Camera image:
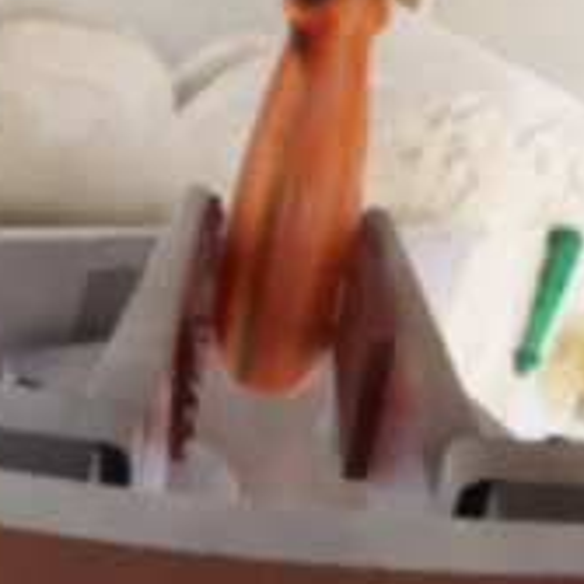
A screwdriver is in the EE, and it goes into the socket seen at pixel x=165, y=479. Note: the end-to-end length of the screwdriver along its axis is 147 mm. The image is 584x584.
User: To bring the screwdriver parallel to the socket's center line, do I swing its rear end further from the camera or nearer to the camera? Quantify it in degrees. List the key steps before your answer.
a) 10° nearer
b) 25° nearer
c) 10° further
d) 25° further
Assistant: If it were straight, the screwdriver would be seen about 56° from end-on
It's seen about 66° from end-on
Its rear end leans 66 - 56 = 10° further from the camera, so its leading end points nearer to the camera
Answer: a

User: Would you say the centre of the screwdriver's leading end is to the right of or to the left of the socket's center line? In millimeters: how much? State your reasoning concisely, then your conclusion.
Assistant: Leading end at (261, 386), socket at (165, 479)
Gap along the axis ≈ 15.6 mm
Pushed straight in, it lands at (248, 460)
Its miss has a component of 79.0 px to the right
Scale that way ≈ 5.99 px/mm
Offset = 79.0 / 5.99 = 13.2 mm
Answer: Right, 13.2 mm

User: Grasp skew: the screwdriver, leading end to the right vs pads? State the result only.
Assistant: No

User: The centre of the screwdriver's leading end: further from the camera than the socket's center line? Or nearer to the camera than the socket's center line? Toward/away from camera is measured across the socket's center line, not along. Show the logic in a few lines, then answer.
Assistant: Leading end at (261, 386), socket at (165, 479)
Gap along the axis ≈ 15.6 mm
Pushed straight in, it lands at (248, 460)
Its miss has a component of 32.1 px further from the camera
Scale that way ≈ 3.78 px/mm
Offset = 32.1 / 3.78 = 8.5 mm
Answer: Further
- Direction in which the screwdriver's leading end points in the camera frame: [-0.20, 0.95, 0.26]
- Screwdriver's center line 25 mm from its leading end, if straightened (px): (288, 248)
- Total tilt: 9°
